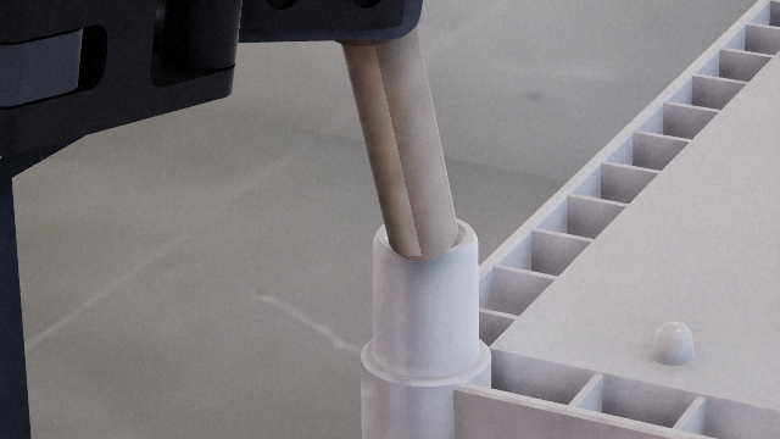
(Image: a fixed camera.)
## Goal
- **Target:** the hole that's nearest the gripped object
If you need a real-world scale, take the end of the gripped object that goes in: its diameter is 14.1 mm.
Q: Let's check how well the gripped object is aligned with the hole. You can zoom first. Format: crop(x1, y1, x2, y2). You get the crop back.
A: crop(220, 0, 630, 410)
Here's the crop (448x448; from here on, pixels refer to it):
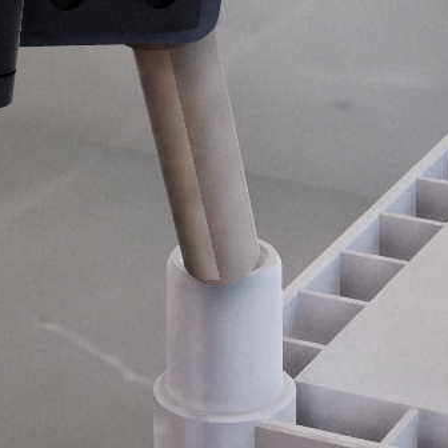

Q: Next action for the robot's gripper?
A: Swing the gripped object's top 10.5° right and 7.3° farther from the camera, pivoting on its bottom. Move the gripped object 10.4 mm farther from the camera. Then guide it straight in.
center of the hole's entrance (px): (224, 255)
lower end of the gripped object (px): (223, 269)
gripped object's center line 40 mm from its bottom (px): (178, 69)
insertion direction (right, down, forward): [0.01, 0.91, 0.42]
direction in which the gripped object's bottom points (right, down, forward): [0.19, 0.84, 0.52]
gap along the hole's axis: 2.1 mm
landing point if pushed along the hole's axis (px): (223, 281)
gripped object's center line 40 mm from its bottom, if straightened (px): (222, 52)
